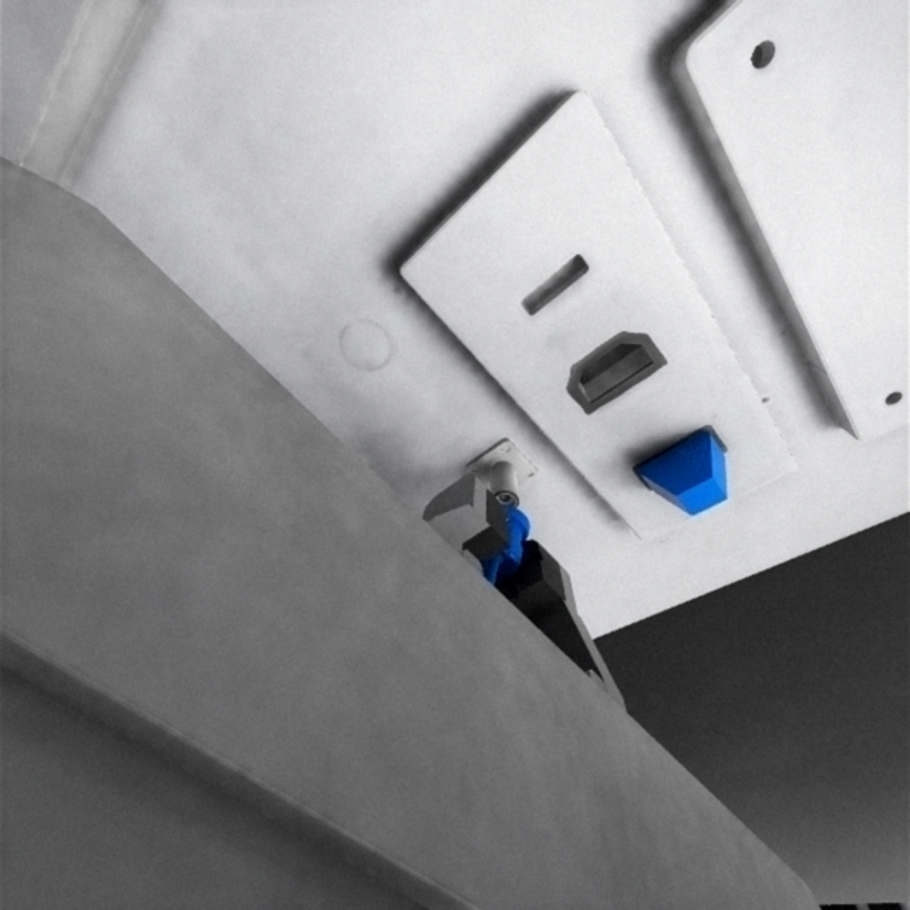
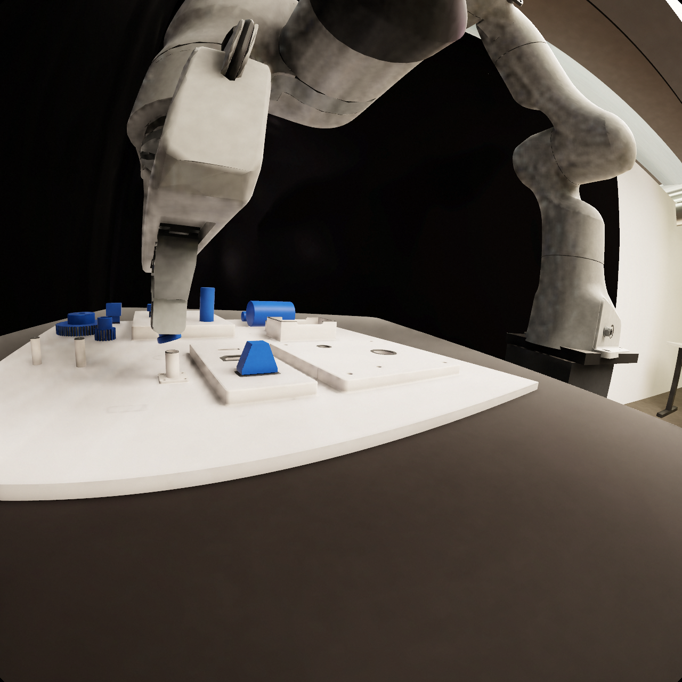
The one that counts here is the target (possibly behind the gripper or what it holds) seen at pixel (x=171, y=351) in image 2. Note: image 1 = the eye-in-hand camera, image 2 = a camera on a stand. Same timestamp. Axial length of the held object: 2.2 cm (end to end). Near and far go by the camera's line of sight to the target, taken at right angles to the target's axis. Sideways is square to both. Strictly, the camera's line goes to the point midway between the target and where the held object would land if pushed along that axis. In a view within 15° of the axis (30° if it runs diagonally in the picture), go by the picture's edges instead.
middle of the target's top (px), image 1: [505, 502]
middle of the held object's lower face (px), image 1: [505, 521]
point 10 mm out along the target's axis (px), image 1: [506, 526]
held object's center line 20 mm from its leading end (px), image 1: [488, 578]
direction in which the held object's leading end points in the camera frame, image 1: [0.30, -0.61, 0.74]
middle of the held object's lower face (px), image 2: [169, 340]
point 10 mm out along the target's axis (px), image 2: [171, 333]
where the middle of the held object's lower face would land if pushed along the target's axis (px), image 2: [170, 351]
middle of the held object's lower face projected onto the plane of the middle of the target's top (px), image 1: [503, 506]
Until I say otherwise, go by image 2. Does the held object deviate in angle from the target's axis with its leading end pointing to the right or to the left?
right
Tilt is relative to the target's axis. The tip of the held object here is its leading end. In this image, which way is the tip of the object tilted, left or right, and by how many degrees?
Right, 14.2 degrees
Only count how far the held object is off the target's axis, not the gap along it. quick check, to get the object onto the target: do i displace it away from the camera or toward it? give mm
away from the camera, 1 mm
